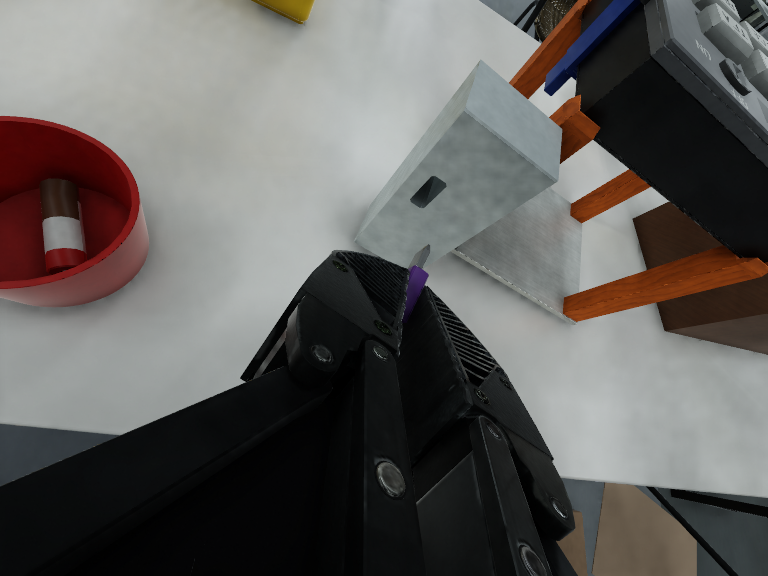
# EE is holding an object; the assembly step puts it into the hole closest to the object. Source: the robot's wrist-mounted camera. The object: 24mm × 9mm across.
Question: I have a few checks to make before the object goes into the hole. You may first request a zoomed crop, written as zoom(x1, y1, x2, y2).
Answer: zoom(370, 130, 540, 300)
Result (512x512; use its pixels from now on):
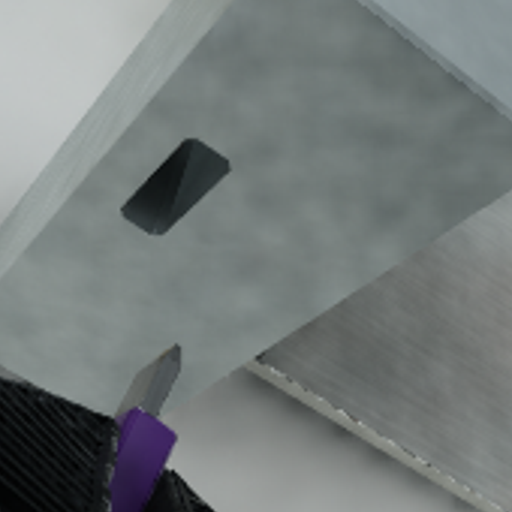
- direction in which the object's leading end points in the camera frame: [0.44, -0.81, 0.40]
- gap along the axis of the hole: 32.8 mm
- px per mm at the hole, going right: 5.5
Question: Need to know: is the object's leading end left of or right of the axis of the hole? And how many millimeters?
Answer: 7.9 mm right
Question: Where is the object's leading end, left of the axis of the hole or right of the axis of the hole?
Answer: right
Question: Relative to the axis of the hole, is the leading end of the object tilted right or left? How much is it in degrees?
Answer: 8 deg right
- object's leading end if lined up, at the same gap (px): (125, 329)
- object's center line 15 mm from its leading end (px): (131, 422)
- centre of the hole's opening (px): (173, 190)
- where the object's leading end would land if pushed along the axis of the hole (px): (211, 212)
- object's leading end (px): (167, 352)
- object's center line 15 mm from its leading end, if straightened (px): (144, 425)
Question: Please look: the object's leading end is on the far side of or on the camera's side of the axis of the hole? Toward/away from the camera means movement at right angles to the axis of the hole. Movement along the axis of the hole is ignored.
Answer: far side
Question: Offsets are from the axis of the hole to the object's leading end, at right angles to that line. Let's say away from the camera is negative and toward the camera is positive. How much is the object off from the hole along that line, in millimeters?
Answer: -2.4 mm
